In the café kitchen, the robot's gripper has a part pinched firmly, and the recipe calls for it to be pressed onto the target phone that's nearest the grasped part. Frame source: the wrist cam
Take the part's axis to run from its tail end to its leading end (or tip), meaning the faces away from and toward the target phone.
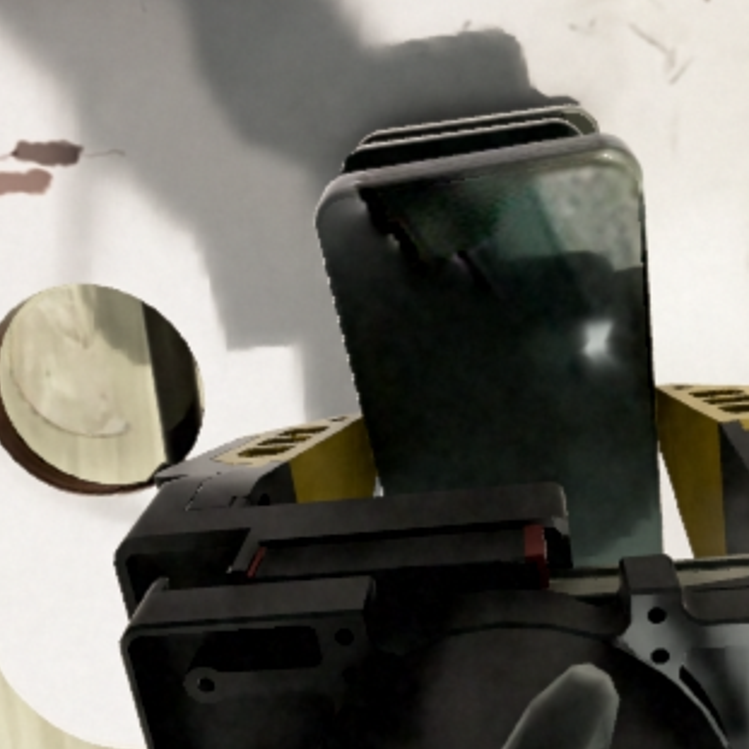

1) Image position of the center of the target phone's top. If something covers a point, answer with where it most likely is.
(497, 387)
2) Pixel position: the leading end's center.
(510, 411)
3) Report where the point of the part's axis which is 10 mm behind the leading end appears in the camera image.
(512, 438)
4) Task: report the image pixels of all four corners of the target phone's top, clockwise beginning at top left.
(335, 154), (582, 116), (647, 603), (423, 627)
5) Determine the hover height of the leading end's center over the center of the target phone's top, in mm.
27.0 mm
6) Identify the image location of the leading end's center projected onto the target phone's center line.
(498, 430)
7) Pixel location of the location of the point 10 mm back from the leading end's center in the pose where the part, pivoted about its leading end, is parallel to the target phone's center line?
(511, 429)
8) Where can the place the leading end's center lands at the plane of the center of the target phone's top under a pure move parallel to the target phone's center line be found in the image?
(508, 371)
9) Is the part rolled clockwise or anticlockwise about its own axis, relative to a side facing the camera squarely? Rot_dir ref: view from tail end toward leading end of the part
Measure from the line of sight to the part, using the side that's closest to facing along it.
Anticlockwise
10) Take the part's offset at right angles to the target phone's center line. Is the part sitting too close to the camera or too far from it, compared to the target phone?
Too close
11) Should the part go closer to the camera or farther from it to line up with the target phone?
Farther
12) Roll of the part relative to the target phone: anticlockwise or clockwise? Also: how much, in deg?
Clockwise, 1°
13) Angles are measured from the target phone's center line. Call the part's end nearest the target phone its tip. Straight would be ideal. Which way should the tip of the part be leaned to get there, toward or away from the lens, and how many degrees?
Away from the lens, 14°
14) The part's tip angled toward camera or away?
toward
